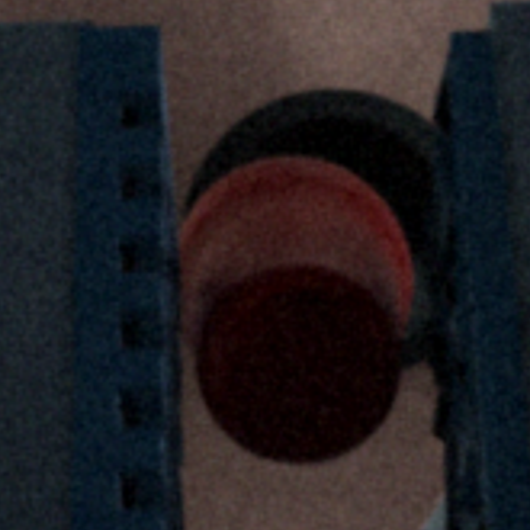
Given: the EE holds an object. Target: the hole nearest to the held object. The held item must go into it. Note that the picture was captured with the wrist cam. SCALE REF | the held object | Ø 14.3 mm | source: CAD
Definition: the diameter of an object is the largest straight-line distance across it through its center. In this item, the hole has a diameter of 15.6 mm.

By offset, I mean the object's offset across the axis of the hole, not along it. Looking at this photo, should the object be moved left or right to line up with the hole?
It should be moved right.
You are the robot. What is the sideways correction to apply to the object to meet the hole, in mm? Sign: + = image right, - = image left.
+2.9 mm
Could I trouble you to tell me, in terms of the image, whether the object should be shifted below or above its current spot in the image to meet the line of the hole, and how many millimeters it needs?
Above, 0.6 mm
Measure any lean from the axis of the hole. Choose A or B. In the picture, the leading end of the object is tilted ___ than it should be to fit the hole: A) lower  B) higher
A
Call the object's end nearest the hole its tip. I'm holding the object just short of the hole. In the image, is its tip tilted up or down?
Down
